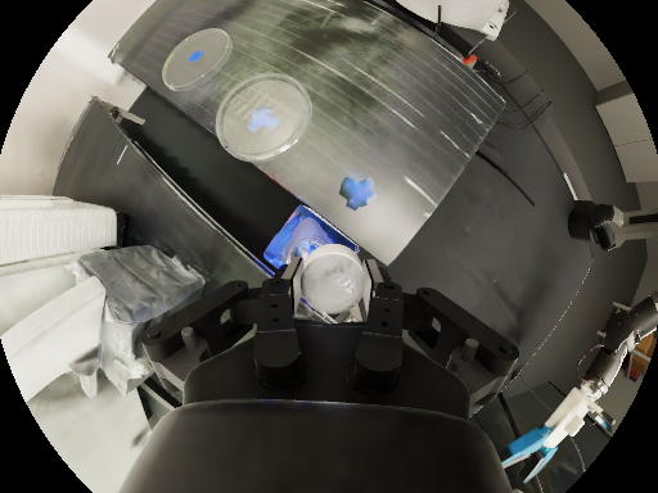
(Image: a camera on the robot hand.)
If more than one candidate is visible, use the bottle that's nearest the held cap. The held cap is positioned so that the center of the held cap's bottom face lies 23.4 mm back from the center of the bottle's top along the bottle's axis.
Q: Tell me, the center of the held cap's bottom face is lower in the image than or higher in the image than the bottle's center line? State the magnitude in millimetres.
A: lower, 2.3 mm
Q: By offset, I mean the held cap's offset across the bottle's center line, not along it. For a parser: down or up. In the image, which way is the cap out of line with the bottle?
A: down
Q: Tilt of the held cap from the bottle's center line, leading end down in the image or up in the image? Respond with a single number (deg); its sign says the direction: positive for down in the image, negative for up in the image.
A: -4.9
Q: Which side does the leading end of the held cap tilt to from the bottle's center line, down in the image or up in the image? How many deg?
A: up, 4.9°
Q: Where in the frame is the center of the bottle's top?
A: (307, 263)
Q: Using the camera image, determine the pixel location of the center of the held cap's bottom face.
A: (333, 272)
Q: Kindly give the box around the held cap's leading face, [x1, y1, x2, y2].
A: [303, 243, 362, 299]
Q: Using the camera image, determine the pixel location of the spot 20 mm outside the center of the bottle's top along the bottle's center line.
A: (304, 268)
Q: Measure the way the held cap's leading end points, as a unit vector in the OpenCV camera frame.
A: [0.02, -0.20, 0.98]
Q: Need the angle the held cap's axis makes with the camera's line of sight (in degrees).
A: 18.2°
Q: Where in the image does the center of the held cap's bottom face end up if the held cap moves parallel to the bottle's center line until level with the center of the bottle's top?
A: (333, 266)
